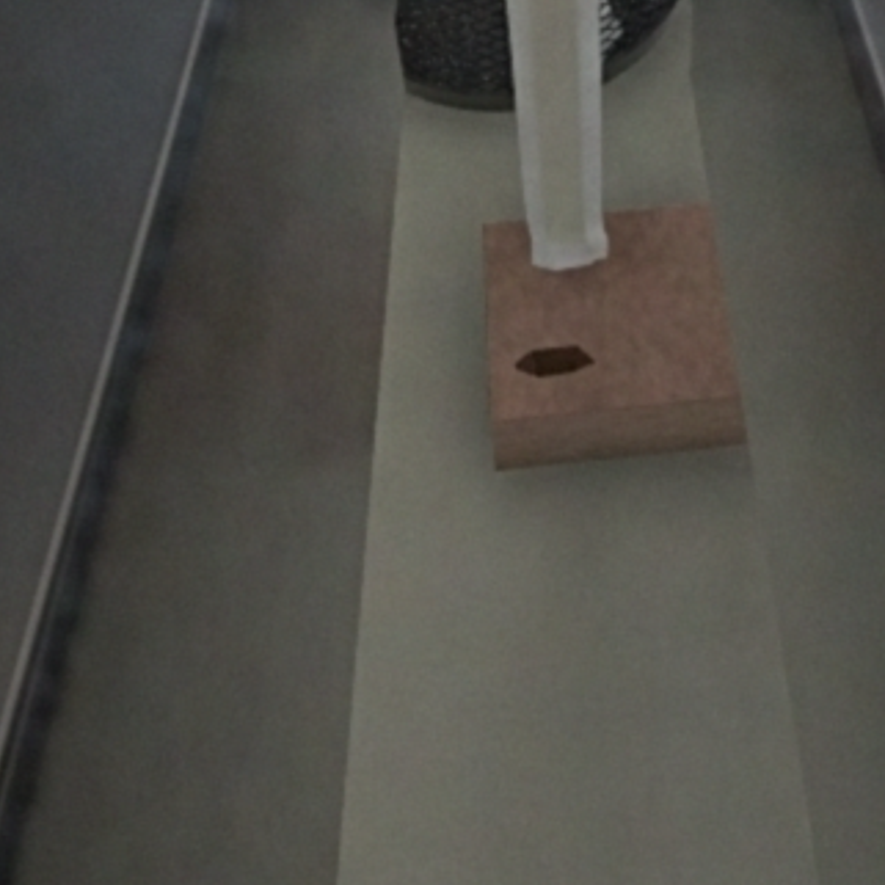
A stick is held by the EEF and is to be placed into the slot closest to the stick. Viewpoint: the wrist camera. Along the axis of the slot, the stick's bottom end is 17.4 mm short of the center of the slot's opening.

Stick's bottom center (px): (569, 260)
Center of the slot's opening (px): (554, 361)
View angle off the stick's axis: 24 degrees
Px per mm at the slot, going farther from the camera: 8.1
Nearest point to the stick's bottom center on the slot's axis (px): (552, 303)
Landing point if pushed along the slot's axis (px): (570, 318)
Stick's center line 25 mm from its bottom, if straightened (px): (567, 163)

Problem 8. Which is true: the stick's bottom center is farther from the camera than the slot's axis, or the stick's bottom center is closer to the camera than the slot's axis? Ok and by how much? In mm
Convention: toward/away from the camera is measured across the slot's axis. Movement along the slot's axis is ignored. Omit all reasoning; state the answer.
5.4 mm farther

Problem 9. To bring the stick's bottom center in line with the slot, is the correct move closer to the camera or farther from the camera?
Closer

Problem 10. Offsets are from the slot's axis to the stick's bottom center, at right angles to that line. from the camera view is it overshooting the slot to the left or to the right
to the right

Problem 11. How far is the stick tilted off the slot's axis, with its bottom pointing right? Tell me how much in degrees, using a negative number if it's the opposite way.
+1
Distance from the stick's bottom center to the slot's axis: 5.9 mm
